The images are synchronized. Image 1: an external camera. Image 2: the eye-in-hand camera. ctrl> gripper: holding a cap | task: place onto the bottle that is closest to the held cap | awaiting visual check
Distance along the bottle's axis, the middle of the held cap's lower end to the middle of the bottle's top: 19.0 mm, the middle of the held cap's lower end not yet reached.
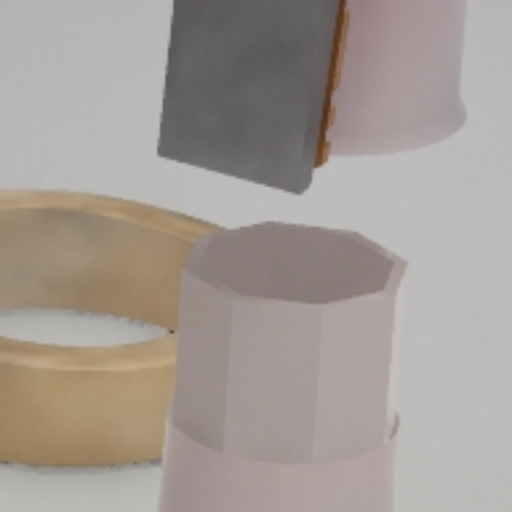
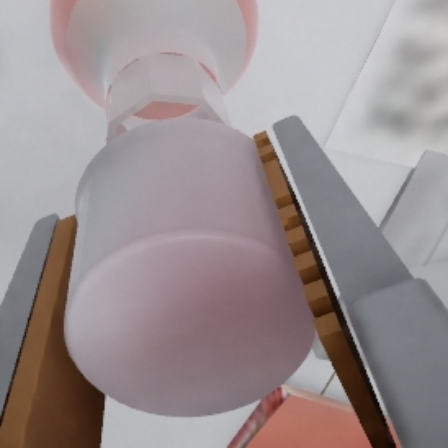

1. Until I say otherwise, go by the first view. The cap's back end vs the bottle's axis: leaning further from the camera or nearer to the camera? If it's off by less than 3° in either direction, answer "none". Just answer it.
none

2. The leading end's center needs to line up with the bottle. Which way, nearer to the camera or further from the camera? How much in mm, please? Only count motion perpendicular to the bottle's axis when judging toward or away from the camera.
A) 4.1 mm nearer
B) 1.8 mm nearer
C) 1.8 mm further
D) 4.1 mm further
C

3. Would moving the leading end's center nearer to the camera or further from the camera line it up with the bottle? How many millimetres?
1.8 mm further

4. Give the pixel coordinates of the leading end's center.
(315, 103)

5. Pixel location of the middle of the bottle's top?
(295, 264)

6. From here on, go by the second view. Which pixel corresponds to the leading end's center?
(180, 209)

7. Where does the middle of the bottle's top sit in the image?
(168, 151)

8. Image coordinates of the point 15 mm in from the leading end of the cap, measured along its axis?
(188, 286)

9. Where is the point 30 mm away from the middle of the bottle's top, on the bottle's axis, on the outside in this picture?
(181, 274)

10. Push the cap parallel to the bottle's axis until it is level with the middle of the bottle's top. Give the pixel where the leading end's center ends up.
(172, 142)

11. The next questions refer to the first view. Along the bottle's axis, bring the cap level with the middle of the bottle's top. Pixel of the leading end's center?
(303, 271)

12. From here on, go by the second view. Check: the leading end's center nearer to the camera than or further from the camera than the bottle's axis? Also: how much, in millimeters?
1.9 mm nearer

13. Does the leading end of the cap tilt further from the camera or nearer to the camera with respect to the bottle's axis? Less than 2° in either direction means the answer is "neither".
neither
